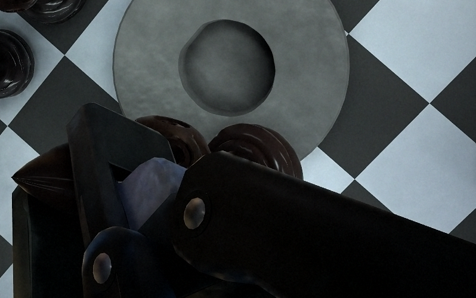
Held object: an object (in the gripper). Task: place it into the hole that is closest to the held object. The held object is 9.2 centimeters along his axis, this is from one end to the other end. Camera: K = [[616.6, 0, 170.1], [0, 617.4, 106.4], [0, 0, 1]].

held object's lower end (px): (257, 177)
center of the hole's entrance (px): (226, 68)
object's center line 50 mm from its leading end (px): (154, 177)
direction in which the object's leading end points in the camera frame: [0.59, 0.09, 0.80]
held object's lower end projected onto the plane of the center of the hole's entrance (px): (260, 160)
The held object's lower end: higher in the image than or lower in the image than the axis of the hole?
lower
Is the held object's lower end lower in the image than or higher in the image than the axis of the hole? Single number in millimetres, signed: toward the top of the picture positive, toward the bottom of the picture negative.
-30.8
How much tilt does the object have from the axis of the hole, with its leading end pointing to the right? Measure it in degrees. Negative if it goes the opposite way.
27
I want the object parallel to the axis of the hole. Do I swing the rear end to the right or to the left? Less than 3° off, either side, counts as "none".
right
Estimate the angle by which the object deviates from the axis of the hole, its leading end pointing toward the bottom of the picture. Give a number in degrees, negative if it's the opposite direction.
11
